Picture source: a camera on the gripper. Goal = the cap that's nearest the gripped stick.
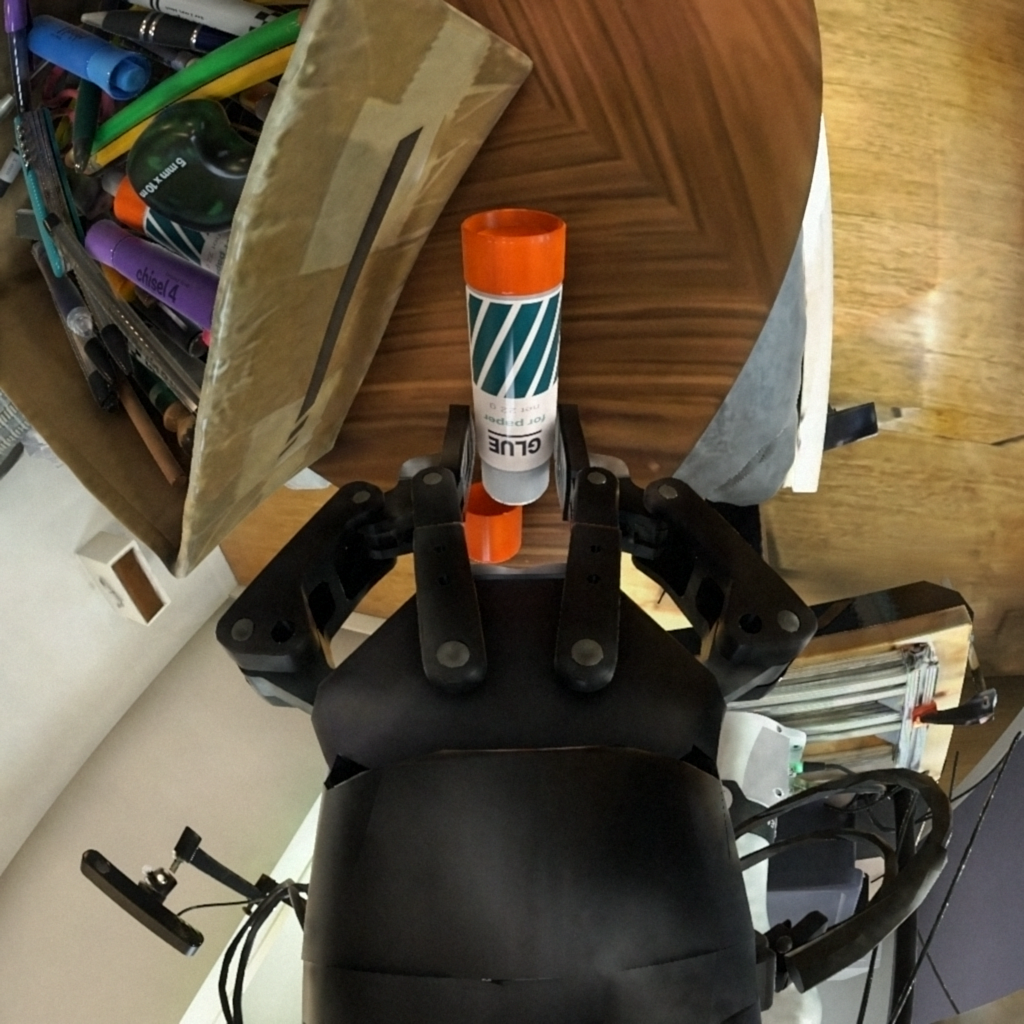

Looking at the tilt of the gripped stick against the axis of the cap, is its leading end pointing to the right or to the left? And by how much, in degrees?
right, 1 degree

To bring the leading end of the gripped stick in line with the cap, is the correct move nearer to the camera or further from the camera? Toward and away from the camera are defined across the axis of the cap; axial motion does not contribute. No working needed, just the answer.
further

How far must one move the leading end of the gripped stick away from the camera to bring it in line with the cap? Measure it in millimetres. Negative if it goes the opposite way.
17.2

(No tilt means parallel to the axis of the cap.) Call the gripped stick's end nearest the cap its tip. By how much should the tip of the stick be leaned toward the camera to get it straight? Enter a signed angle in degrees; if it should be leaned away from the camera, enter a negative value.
13°
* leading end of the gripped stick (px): (515, 484)
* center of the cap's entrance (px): (489, 497)
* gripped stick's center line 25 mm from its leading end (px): (515, 433)
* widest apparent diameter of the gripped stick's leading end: 60 px
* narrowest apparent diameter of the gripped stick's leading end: 43 px
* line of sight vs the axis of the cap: 56 degrees
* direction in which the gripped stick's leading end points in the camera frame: [0.01, 0.67, 0.75]
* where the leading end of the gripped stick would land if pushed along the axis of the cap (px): (515, 521)
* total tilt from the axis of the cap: 13 degrees
